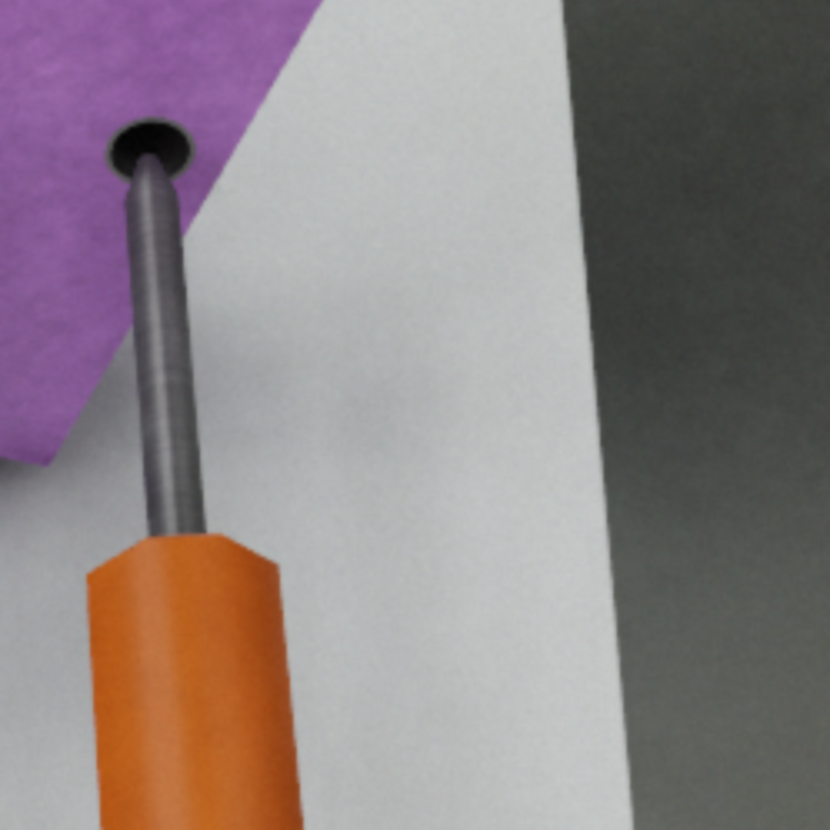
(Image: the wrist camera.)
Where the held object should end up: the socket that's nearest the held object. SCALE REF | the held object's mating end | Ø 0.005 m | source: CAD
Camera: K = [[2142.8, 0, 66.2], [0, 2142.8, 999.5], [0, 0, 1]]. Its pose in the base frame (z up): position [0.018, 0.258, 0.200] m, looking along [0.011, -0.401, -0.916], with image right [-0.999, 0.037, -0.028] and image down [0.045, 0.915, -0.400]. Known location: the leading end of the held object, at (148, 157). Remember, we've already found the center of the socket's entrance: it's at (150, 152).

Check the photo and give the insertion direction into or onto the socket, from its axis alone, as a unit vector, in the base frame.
[0.00, -1.00, 0.00]
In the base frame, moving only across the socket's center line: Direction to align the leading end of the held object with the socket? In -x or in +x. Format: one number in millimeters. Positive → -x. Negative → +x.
0
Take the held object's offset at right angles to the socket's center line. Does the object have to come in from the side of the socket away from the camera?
No
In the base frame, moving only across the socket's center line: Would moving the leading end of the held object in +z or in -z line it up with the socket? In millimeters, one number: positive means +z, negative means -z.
-3
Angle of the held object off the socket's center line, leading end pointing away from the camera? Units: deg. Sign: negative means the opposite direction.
-3
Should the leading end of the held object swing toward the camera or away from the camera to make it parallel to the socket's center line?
away
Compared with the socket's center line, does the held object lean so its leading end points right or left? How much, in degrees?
0°
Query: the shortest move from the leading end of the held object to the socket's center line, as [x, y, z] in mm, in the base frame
[-0.4, 0.0, -3.0]
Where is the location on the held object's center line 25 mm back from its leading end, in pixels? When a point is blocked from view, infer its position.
(165, 383)
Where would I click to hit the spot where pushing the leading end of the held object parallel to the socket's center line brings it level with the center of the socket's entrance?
(146, 128)
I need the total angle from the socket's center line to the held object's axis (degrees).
3
